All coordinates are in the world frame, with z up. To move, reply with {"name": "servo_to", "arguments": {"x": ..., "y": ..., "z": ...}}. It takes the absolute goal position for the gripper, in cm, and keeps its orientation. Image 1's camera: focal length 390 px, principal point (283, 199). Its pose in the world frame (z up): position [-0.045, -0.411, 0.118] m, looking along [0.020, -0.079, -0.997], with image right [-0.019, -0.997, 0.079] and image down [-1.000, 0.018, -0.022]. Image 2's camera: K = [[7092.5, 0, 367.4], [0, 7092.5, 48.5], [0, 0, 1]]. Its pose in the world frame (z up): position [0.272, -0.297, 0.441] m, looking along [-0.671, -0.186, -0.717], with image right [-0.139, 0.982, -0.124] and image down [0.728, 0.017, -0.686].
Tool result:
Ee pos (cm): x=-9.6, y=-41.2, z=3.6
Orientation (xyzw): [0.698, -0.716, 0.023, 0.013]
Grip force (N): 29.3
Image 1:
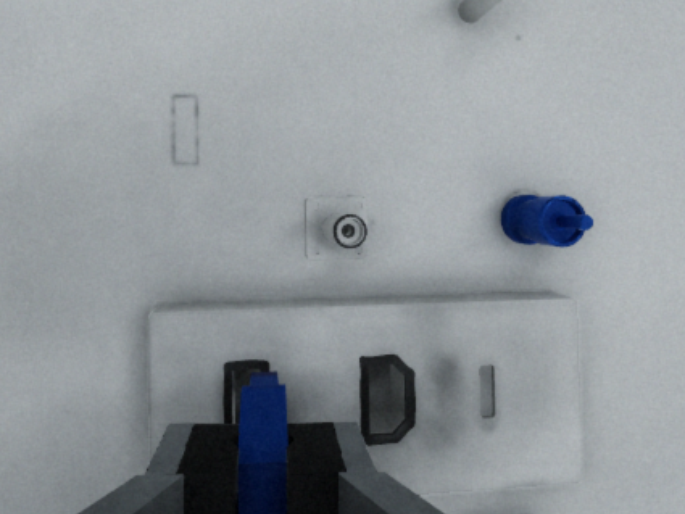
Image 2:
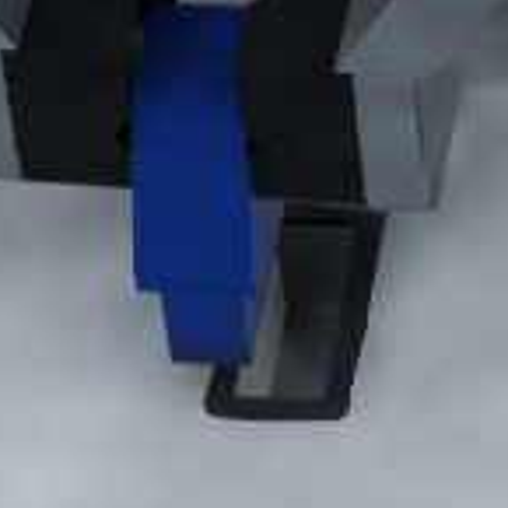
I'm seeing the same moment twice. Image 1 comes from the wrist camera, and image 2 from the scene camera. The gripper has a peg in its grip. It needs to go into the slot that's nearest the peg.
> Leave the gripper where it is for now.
{"name": "servo_to", "arguments": {"x": -9.6, "y": -41.2, "z": 3.6}}
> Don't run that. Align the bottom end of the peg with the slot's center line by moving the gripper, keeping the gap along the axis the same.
{"name": "servo_to", "arguments": {"x": -9.8, "y": -40.8, "z": 3.6}}
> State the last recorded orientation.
[0.698, -0.716, 0.023, 0.013]
